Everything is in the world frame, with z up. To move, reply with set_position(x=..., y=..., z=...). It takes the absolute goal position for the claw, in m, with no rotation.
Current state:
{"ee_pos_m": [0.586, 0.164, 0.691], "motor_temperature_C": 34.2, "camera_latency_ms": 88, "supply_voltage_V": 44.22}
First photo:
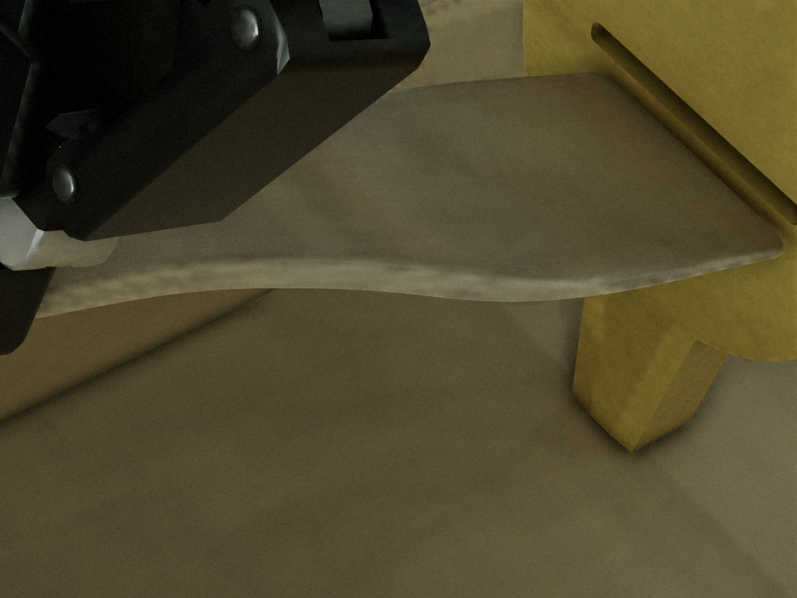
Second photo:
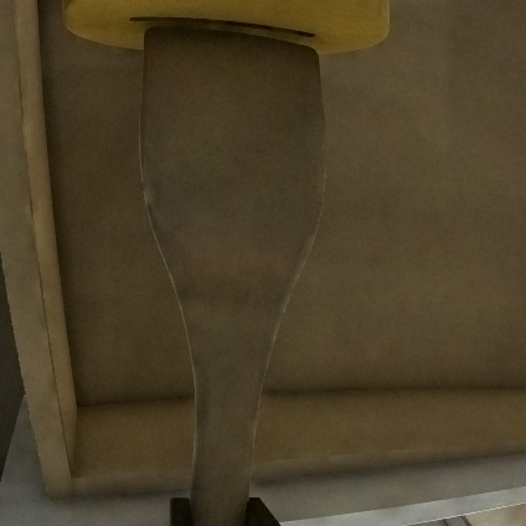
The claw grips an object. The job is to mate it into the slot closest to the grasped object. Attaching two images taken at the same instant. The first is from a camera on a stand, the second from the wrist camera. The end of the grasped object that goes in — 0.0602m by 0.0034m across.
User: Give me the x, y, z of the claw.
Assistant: [0.586, 0.164, 0.691]
